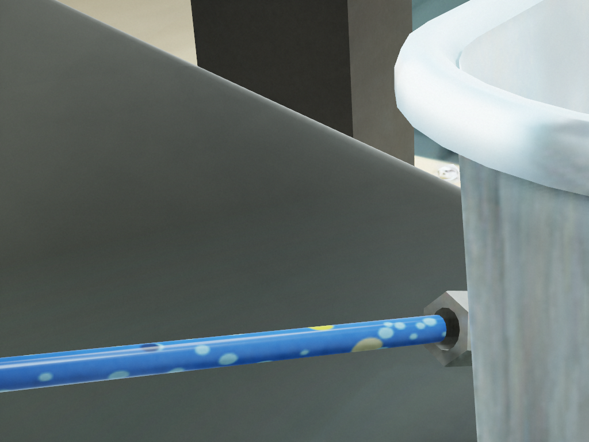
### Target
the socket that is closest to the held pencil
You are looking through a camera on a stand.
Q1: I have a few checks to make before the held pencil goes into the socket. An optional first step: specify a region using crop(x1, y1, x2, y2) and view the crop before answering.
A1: crop(350, 260, 490, 400)
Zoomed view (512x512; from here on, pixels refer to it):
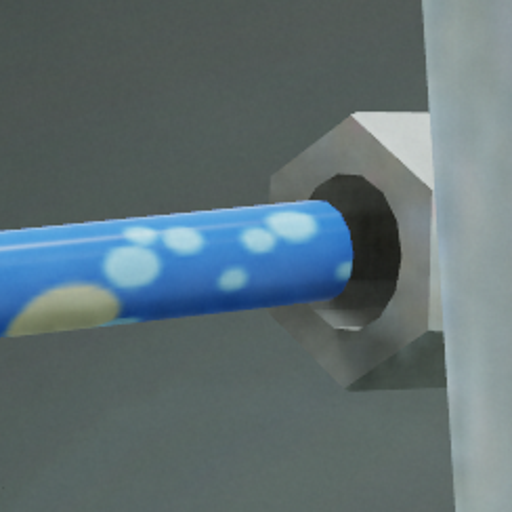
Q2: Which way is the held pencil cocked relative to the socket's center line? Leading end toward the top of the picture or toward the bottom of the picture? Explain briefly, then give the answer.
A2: Leading end at (323, 250)
20 mm back along its center line: (88, 275)
If it were straight, that would be at (102, 253)
The difference has a component of 21.7 px toward the bottom of the picture
At about 15.06 px/mm, that's 21.7 / 15.06 = 1.4 mm
Its rear end leans asin(1.4 / 20) = 4° that way, so its leading end points toward the top of the picture
=> up
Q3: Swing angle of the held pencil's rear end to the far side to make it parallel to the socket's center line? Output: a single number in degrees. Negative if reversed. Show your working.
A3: If it were straight, the held pencil would be seen about 47° from end-on
It's seen about 52° from end-on
Its rear end leans 52 - 47 = 5° to the far side, so its leading end points to the near side
=> -5
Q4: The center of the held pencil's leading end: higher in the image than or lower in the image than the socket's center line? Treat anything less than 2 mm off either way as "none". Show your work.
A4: Leading end at (323, 250), socket at (347, 251)
Gap along the axis ≈ 2.1 mm
Pushed straight in, it lands at (345, 249)
Its miss has a component of 2.1 px toward the top of the picture
Scale that way ≈ 14.45 px/mm
Offset = 2.1 / 14.45 = 0.1 mm
=> none
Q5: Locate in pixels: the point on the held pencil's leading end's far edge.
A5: (292, 250)
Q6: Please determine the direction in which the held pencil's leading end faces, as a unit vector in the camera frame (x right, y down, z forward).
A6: [0.85, -0.04, 0.52]
